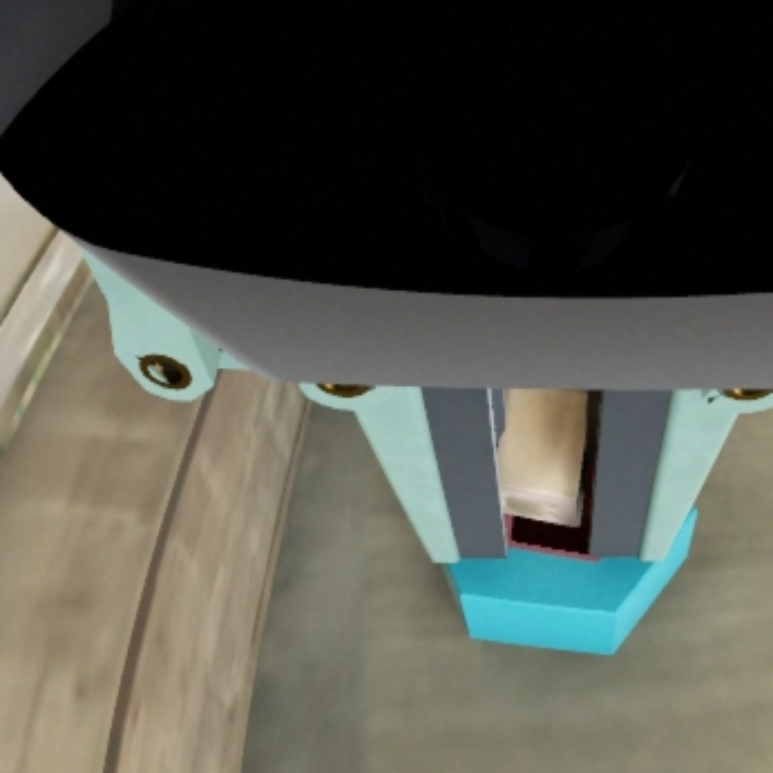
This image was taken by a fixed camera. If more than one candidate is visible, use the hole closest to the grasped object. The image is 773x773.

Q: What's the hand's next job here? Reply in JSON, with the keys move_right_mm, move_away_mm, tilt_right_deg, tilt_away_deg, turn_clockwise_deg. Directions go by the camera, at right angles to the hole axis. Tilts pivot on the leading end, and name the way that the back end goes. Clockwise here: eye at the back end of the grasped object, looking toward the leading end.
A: {"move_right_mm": 1.7, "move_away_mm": -4.0, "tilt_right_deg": 0, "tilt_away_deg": 12, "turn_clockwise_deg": 0}
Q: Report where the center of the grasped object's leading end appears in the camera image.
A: x=543, y=466
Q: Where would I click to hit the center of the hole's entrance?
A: x=553, y=494
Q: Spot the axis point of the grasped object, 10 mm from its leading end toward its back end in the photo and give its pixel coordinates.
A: x=542, y=442
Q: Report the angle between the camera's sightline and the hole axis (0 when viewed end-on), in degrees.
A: 33 degrees
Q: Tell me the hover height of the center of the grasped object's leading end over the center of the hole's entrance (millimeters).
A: 2.5 mm
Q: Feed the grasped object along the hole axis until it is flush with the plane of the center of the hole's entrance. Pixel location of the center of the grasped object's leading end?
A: x=543, y=475
